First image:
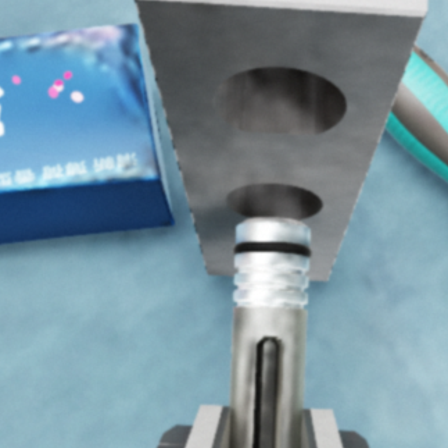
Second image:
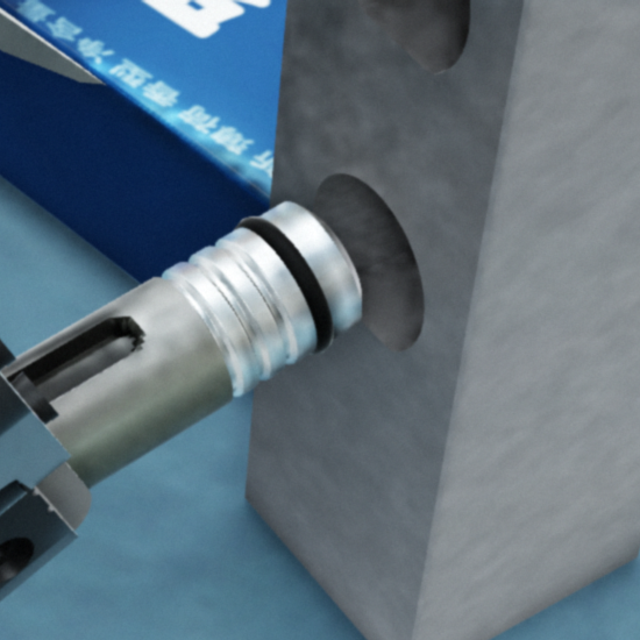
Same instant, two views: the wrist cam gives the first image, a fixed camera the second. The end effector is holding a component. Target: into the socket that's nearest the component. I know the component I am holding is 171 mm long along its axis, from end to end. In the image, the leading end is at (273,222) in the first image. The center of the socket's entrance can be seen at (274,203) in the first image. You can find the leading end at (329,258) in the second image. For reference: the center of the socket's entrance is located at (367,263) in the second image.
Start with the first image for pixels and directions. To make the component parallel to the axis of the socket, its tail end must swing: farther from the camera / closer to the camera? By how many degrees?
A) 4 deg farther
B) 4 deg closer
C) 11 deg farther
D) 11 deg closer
D

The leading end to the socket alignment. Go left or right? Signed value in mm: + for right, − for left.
-0.1

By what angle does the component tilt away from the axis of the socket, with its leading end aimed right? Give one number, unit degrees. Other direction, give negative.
-1

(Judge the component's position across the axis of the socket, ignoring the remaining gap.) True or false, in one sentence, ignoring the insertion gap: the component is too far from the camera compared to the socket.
False, it is not too far from the camera.

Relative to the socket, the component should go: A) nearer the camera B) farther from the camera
B
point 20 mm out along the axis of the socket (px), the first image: (270,283)
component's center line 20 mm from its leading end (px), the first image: (270,307)
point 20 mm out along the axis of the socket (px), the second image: (232,321)
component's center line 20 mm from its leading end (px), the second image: (192,339)
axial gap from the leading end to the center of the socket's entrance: 6.3 mm
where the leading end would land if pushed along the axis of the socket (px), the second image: (370,240)
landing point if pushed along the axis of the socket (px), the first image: (274,197)

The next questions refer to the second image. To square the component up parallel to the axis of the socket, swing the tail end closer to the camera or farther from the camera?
closer

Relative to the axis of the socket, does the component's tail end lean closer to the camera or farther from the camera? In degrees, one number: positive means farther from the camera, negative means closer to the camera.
+8

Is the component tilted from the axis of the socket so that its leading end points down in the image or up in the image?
up

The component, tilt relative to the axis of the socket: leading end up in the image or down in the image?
up

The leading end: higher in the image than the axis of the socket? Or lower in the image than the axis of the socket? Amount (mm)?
2.4 mm higher

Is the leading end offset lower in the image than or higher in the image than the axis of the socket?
higher
